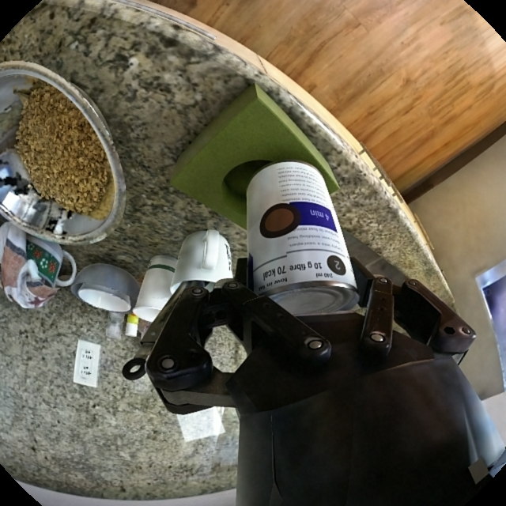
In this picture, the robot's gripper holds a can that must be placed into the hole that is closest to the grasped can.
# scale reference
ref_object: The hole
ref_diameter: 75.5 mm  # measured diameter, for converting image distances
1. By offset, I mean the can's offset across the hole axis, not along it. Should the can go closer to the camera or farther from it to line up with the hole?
Farther
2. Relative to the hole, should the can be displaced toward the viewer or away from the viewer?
Away from the viewer
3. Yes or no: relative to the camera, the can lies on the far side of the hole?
No
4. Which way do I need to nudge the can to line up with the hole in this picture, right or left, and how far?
Left, 26.0 mm
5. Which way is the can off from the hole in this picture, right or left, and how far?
Right, 26.0 mm
